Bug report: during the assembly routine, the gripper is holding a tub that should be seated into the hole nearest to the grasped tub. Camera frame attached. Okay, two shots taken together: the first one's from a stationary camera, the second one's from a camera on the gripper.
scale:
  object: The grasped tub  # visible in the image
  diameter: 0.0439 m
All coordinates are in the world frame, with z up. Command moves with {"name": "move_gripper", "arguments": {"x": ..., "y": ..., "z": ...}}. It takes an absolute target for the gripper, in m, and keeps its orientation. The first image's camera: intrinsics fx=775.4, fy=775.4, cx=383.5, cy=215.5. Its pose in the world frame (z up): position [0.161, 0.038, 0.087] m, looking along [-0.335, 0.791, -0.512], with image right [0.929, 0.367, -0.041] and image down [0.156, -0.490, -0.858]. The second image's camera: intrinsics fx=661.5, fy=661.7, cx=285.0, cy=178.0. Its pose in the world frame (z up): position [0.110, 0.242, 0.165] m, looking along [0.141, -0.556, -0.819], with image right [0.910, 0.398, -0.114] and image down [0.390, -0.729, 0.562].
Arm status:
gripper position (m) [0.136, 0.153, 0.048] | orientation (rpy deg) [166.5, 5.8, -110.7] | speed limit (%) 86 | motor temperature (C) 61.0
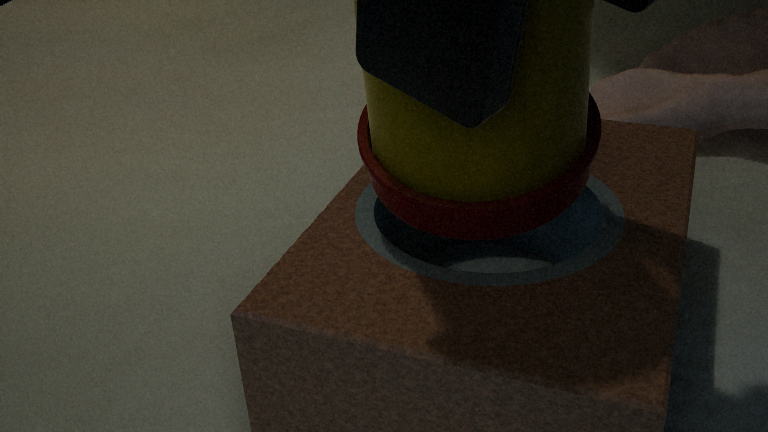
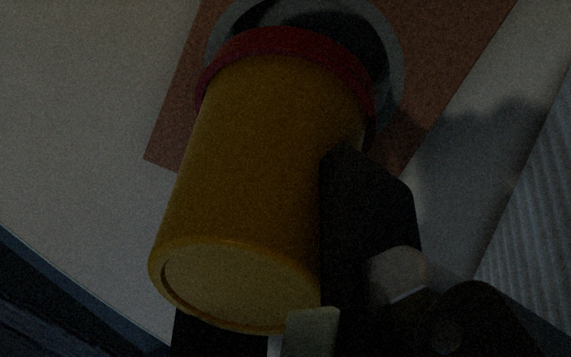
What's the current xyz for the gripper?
[0.136, 0.153, 0.048]

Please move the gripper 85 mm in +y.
{"name": "move_gripper", "arguments": {"x": 0.136, "y": 0.238, "z": 0.048}}

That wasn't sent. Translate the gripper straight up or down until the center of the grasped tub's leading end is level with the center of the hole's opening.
{"name": "move_gripper", "arguments": {"x": 0.136, "y": 0.153, "z": 0.038}}
